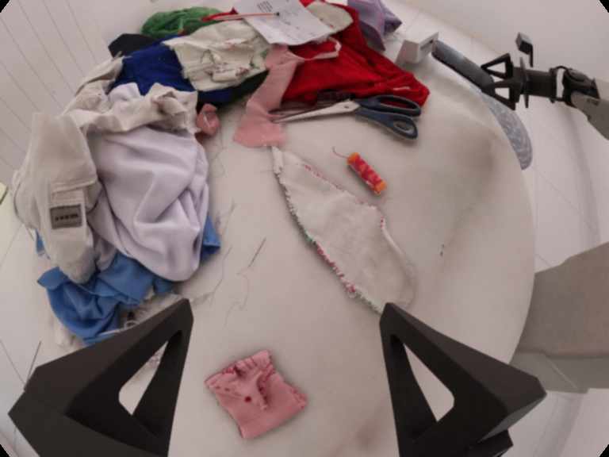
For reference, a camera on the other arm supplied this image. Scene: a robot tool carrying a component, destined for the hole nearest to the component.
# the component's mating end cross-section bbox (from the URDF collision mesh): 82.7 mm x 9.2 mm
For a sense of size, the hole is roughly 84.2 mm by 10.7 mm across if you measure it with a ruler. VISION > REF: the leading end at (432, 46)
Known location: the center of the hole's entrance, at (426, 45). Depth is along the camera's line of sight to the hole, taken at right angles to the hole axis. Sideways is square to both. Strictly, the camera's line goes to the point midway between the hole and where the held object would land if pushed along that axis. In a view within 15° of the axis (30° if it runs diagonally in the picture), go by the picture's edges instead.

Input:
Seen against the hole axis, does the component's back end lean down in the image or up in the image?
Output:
down
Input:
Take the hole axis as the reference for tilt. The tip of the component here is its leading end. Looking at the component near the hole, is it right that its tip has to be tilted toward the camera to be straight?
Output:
No
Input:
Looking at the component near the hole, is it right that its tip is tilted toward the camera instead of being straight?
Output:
Yes
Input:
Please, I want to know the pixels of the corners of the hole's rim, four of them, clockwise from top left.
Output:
(420, 47), (433, 38), (432, 43), (419, 51)
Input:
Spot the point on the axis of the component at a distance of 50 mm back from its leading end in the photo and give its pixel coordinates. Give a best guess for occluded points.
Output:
(453, 59)
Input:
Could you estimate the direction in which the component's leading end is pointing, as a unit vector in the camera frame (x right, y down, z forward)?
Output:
[-0.90, -0.43, -0.01]
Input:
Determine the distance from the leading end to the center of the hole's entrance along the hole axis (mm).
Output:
13.2 mm
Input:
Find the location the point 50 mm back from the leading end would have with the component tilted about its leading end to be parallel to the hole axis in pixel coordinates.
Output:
(455, 54)
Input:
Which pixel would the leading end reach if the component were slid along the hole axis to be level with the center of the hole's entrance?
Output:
(426, 44)
